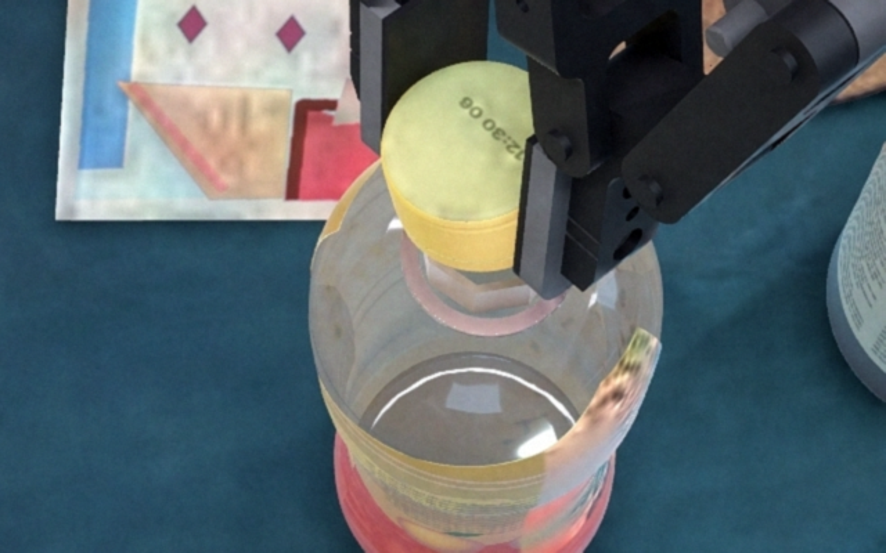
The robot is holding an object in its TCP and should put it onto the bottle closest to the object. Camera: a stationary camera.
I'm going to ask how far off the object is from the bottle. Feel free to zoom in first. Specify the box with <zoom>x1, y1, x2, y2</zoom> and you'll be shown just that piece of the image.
<zoom>360, 60, 700, 400</zoom>
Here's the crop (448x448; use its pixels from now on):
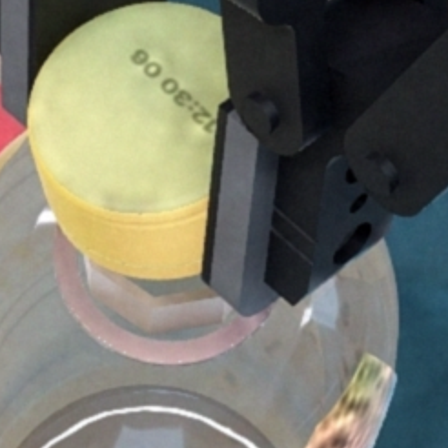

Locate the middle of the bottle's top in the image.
[173, 216]

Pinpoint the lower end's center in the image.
[167, 172]

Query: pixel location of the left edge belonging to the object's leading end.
[47, 173]

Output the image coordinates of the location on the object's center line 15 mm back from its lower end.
[151, 113]

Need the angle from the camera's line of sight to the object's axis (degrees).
29°

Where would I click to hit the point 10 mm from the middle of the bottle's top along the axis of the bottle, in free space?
[174, 194]

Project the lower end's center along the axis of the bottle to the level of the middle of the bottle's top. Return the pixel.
[164, 228]

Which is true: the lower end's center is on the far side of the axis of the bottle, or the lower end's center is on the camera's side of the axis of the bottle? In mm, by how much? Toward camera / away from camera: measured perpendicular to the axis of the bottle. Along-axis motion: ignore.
Camera's side, 1.6 mm

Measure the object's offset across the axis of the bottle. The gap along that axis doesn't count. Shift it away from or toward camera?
Away

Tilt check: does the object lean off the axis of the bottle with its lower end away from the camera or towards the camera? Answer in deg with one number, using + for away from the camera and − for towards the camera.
-10

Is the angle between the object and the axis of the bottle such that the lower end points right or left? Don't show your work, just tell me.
Right

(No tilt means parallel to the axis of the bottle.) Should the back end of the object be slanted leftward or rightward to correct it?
It should be slanted rightward.

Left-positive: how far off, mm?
1.0 mm

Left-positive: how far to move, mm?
-1.0 mm
